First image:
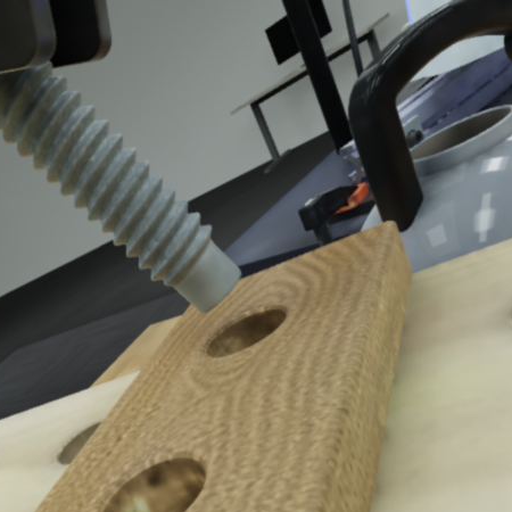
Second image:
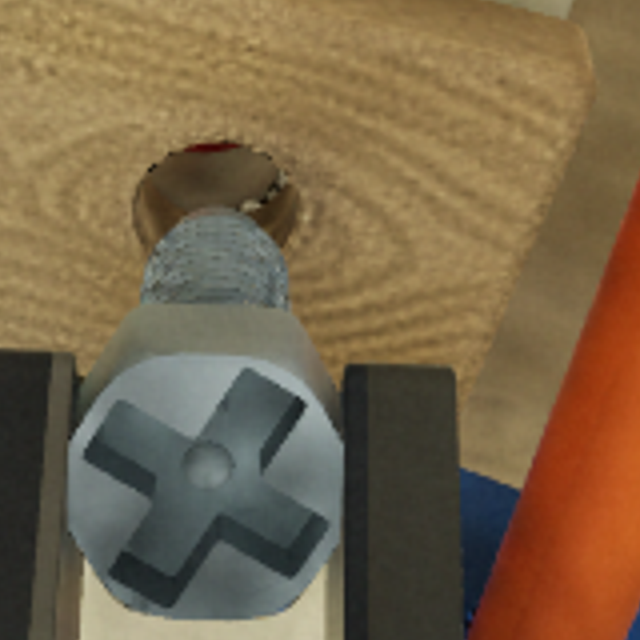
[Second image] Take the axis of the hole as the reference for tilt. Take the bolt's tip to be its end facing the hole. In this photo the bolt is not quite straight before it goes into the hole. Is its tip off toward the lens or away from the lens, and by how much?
Away from the lens, 18°
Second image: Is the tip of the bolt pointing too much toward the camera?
No
